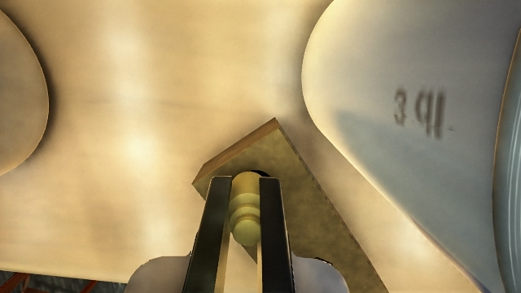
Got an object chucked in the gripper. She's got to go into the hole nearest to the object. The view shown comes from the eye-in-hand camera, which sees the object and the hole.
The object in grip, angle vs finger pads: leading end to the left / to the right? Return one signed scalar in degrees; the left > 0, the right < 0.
0
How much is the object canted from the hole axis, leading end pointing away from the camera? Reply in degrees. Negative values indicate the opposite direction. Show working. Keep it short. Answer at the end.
If it were straight, the object would be seen about 25° from end-on
It's seen about 28° from end-on
Its tail end leans 28 - 25 = 3° further from the camera, so its leading end points nearer to the camera
So: -3
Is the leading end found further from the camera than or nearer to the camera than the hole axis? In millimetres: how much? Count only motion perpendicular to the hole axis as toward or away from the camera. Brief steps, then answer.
Leading end at (249, 187), hole at (255, 189)
Gap along the axis ≈ 3.1 mm
Pushed straight in, it lands at (249, 183)
Its miss has a component of 5.4 px nearer to the camera
Scale that way ≈ 2.43 px/mm
Offset = 5.4 / 2.43 = 2.2 mm
So: 2.2 mm nearer
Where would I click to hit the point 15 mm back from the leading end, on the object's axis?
(247, 210)
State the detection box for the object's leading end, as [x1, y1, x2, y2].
[230, 170, 267, 203]
